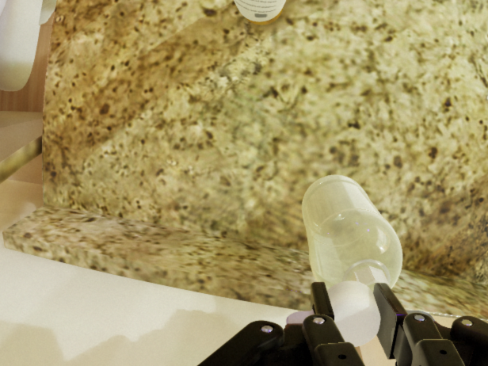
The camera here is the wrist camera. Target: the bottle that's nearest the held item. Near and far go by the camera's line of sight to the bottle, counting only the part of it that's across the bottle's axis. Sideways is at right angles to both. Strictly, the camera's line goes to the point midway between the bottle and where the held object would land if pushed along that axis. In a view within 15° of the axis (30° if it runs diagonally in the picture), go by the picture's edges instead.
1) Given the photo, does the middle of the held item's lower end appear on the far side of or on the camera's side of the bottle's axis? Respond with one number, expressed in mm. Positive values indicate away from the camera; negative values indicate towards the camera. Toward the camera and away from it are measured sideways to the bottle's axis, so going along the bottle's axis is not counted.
-5.7
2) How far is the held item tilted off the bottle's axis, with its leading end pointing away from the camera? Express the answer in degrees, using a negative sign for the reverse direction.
-0.1
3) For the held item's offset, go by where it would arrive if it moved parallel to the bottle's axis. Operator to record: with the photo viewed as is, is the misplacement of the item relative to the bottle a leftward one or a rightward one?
Leftward
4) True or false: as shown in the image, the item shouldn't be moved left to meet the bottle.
True
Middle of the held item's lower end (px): (347, 304)
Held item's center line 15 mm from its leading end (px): (352, 322)
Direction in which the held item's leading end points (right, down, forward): [0.03, -0.44, 0.90]
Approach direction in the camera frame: [0.01, -0.43, 0.90]
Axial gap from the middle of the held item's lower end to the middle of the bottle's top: 4.4 mm
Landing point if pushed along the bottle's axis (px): (346, 299)
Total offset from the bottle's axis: 14.5 mm
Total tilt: 1.2 degrees
